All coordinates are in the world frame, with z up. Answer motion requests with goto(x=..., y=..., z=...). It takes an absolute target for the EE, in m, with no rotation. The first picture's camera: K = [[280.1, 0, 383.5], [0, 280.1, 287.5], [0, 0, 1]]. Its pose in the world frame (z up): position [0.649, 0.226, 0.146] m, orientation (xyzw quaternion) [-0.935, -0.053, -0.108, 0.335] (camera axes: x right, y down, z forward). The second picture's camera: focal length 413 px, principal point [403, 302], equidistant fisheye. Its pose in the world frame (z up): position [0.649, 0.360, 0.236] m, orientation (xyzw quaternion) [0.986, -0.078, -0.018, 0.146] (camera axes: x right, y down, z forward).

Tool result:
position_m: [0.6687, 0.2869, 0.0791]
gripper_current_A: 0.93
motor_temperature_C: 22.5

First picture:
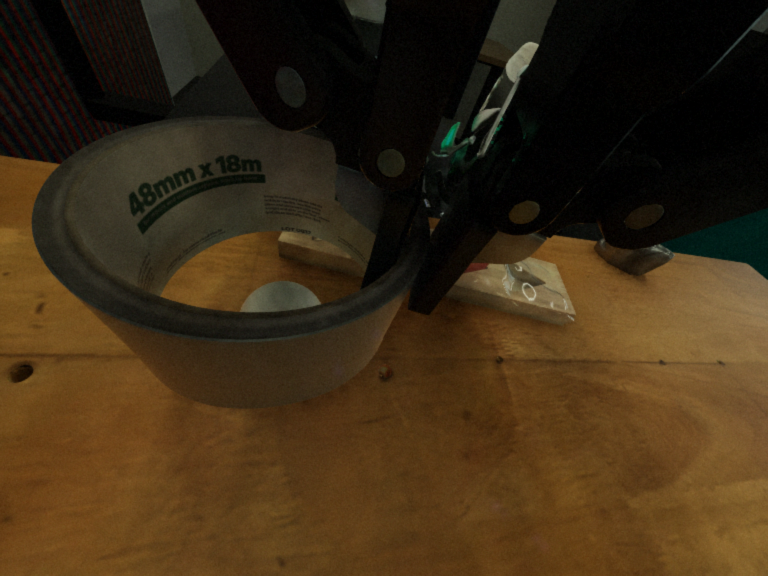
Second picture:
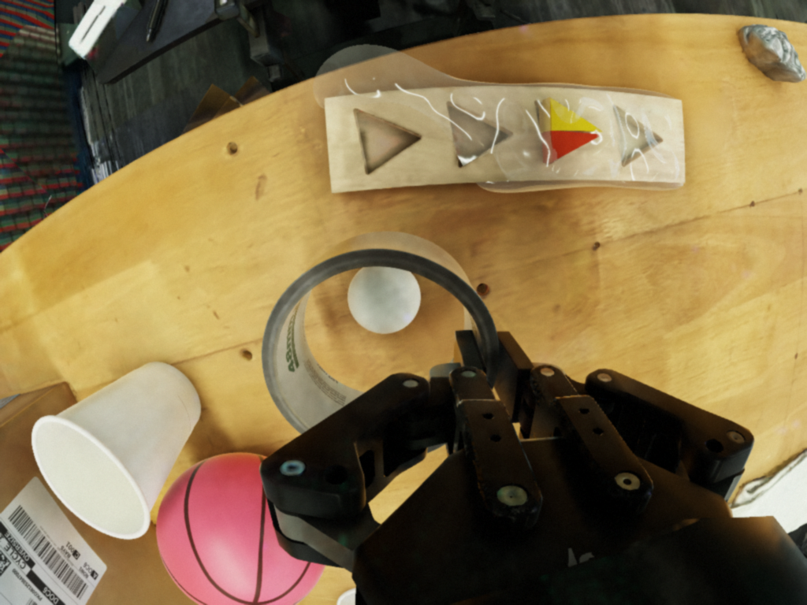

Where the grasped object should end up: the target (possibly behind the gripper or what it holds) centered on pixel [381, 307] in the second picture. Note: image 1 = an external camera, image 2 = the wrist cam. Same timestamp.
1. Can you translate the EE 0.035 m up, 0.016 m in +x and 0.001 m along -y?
goto(x=0.6847, y=0.2859, z=0.1141)
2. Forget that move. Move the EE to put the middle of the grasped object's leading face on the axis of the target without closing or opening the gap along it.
goto(x=0.6687, y=0.2916, z=0.0791)
